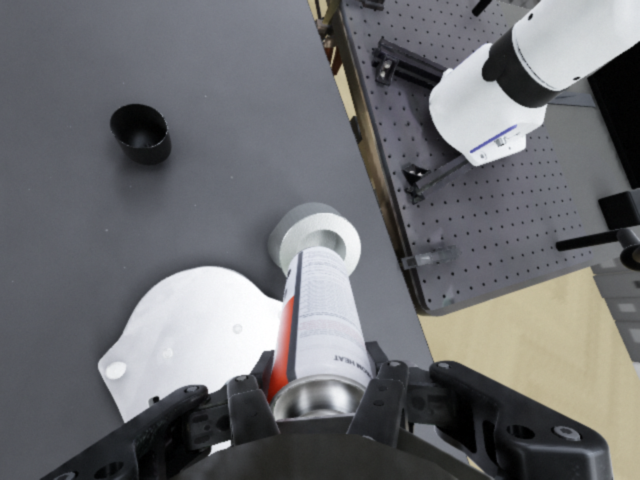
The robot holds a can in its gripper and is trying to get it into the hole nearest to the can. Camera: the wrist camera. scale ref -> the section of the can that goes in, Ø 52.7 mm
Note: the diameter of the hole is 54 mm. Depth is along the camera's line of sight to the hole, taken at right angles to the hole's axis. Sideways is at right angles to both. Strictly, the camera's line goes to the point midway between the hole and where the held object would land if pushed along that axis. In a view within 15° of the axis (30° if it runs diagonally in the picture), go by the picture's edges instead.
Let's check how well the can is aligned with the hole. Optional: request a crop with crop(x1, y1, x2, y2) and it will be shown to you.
crop(220, 140, 520, 440)
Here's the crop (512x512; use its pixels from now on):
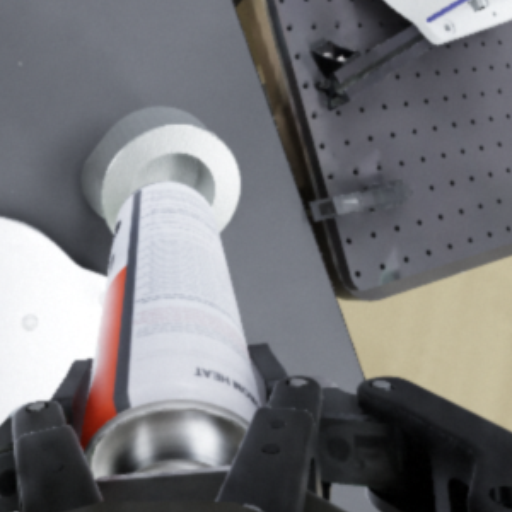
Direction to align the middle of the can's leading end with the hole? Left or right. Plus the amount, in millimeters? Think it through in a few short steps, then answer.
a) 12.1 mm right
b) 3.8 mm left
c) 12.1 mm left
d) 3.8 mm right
Leading end at x=165, y=225, hole at x=173, y=194
Gap along the axis ≈ 37.4 mm
Pushed straight in, it lands at x=151, y=197
Its miss has a component of 20.0 px left
Scale that way ≈ 1.65 px/mm
Offset = 20.0 / 1.65 = 12.1 mm
Answer: a
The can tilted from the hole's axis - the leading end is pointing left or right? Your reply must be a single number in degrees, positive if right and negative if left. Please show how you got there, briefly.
Leading end at x=165, y=225
50 mm back along its center line: x=167, y=278
If it were straight, that would be at x=191, y=276
The difference has a component of 21.8 px left
At about 2.29 px/mm, that's 21.8 / 2.29 = 9.5 mm
Its tail end leans asin(9.5 / 50) = 11° that way, so its leading end points right
Answer: 11
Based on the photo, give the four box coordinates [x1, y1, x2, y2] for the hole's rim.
[129, 152, 215, 234]
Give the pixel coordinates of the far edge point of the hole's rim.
x=191, y=228
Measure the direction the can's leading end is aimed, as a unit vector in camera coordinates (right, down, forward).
[-0.03, -0.37, 0.93]
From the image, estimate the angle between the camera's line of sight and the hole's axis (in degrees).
28
